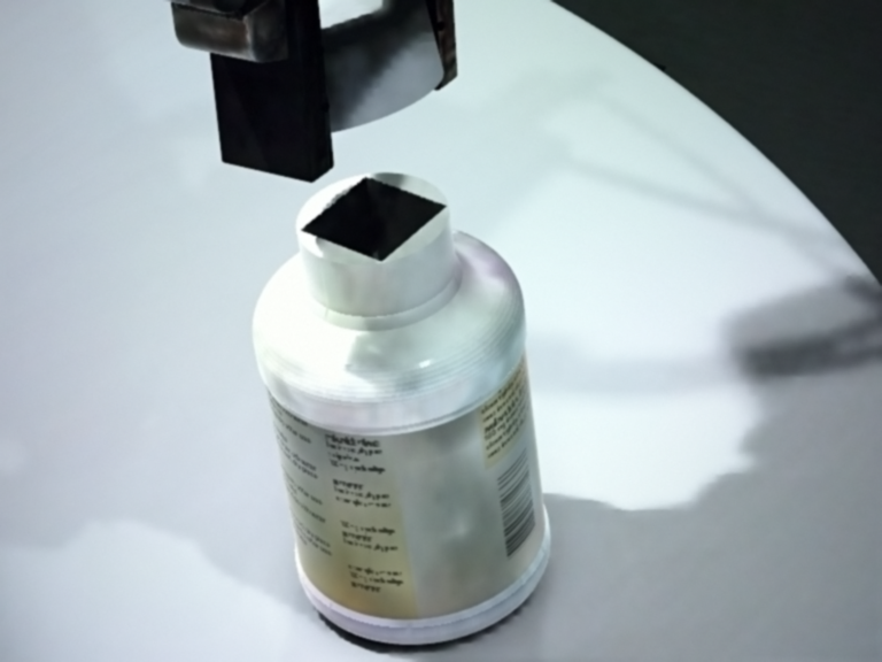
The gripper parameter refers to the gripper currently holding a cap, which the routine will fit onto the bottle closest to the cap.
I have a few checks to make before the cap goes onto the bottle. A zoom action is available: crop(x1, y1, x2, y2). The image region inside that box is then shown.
crop(140, 0, 560, 420)
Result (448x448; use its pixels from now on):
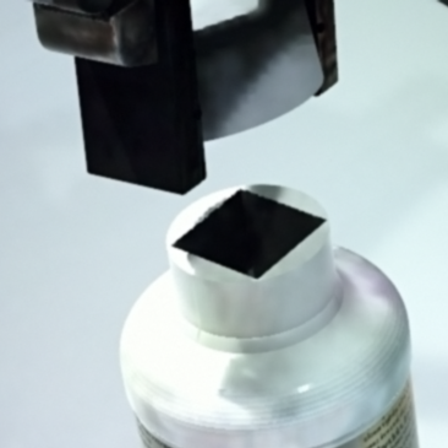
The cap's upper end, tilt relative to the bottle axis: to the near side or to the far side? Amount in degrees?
Far side, 15 degrees
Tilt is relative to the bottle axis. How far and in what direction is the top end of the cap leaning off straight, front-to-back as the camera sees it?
15° away from the camera
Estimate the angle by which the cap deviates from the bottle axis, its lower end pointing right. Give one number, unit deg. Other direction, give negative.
7
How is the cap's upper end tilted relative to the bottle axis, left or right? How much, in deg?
Left, 7 degrees
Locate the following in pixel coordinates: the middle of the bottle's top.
[247, 232]
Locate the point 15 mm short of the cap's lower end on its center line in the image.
[196, 25]
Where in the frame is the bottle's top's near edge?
[255, 281]
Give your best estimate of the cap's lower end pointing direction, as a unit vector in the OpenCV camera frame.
[0.25, 0.89, 0.39]
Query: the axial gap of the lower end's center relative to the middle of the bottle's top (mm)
29 mm
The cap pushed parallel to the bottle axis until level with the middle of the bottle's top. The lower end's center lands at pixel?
[238, 233]
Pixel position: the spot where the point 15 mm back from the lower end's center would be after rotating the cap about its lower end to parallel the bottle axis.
[207, 32]
